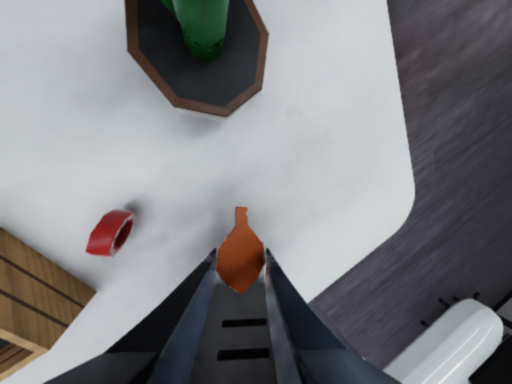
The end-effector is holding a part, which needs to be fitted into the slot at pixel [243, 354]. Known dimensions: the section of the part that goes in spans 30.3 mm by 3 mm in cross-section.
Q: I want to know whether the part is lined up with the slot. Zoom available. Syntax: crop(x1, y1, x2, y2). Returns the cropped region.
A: crop(110, 154, 340, 384)
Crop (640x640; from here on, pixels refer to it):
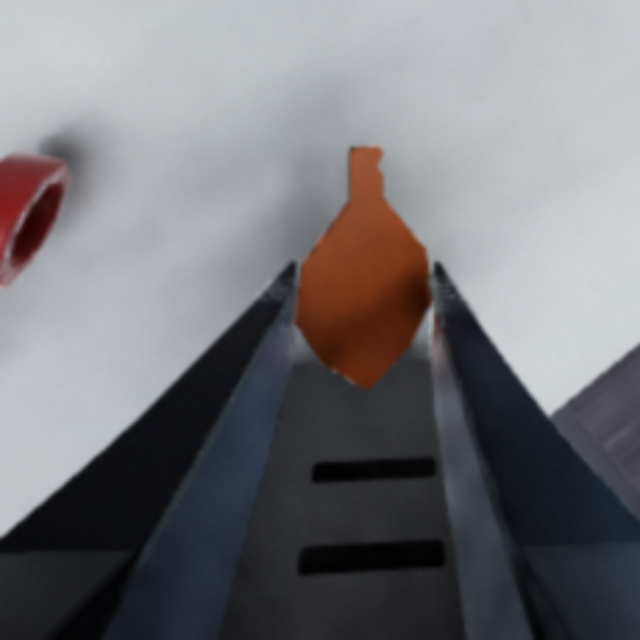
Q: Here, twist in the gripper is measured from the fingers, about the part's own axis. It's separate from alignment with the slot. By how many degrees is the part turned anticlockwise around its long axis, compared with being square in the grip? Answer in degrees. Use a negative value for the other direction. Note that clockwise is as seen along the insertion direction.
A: 18
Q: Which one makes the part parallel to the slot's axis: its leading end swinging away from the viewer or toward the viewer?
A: away
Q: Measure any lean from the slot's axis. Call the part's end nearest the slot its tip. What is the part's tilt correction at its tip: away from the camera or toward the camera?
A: The tip needs 14° away from the camera.
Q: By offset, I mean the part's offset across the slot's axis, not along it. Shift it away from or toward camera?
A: Toward
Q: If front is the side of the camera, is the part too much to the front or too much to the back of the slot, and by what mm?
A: Too much to the back, 16.5 mm.
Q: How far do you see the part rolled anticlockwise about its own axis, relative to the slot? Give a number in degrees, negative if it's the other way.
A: 17
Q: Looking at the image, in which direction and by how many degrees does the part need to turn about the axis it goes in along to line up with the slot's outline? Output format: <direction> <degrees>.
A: clockwise 17
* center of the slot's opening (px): [371, 556]
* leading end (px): [367, 386]
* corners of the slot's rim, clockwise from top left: [300, 546], [443, 538], [445, 567], [295, 575]
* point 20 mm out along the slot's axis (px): [368, 491]
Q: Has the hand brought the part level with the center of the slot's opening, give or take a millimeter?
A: no
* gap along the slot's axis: 28.3 mm
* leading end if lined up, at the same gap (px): [367, 462]
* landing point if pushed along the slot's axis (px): [370, 472]
